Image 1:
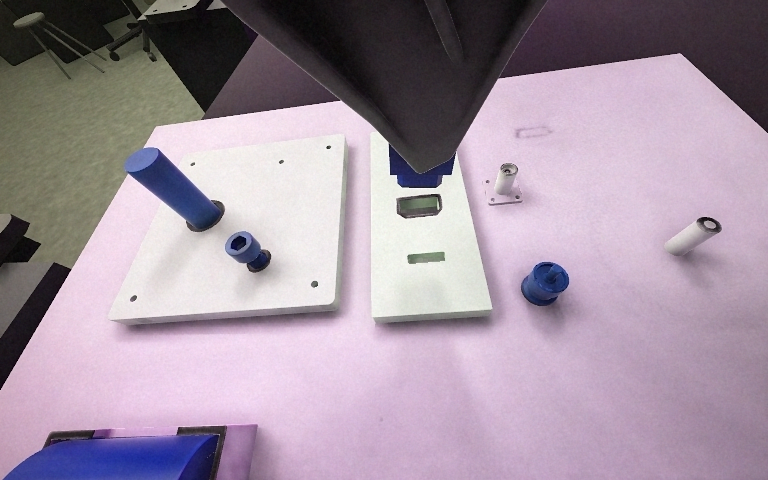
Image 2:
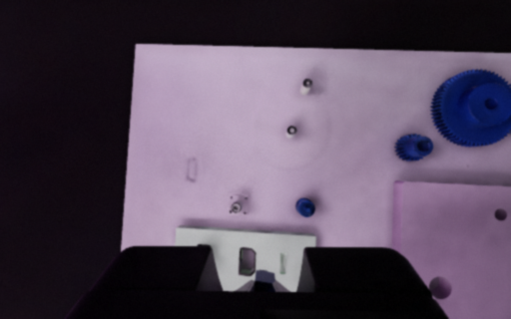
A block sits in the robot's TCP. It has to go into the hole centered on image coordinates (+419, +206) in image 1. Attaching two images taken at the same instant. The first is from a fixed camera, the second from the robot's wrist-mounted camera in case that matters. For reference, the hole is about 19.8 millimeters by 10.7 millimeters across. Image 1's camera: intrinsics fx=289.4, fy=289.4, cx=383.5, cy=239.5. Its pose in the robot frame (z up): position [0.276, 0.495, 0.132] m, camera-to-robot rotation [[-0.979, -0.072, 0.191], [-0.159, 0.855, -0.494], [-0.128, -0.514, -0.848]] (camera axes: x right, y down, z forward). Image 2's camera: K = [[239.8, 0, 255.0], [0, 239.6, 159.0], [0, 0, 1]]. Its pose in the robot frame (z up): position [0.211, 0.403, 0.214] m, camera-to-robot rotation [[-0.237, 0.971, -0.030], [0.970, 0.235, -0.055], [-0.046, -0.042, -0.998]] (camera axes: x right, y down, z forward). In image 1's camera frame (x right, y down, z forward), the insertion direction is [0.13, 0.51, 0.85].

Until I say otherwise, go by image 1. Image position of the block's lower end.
[419, 179]
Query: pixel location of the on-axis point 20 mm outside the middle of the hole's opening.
[418, 178]
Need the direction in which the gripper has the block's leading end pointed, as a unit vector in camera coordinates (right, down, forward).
[0.06, 0.52, 0.85]
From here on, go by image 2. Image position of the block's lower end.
[263, 283]
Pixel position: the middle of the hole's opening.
[247, 261]
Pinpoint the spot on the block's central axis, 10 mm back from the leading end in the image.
[263, 289]
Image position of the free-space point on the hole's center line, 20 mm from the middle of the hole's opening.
[245, 272]
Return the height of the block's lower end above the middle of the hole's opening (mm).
33.9 mm
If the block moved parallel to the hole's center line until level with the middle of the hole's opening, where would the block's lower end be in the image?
[263, 263]
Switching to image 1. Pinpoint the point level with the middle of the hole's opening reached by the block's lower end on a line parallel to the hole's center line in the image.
[420, 228]
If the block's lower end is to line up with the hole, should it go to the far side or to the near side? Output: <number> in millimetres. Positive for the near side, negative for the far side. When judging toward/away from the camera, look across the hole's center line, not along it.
-13.6
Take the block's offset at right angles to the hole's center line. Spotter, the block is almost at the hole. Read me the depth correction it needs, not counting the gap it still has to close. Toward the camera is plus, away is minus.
-13.6 mm
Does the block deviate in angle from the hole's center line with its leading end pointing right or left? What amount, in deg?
left, 4°
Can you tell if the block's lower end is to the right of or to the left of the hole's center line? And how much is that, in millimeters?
right, 0.4 mm
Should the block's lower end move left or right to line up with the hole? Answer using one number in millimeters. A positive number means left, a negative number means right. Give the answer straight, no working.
0.4
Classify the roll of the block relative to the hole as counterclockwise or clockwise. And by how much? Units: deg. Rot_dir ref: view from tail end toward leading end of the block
clockwise, 5°
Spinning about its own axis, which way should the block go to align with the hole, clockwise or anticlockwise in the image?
It should go anticlockwise.
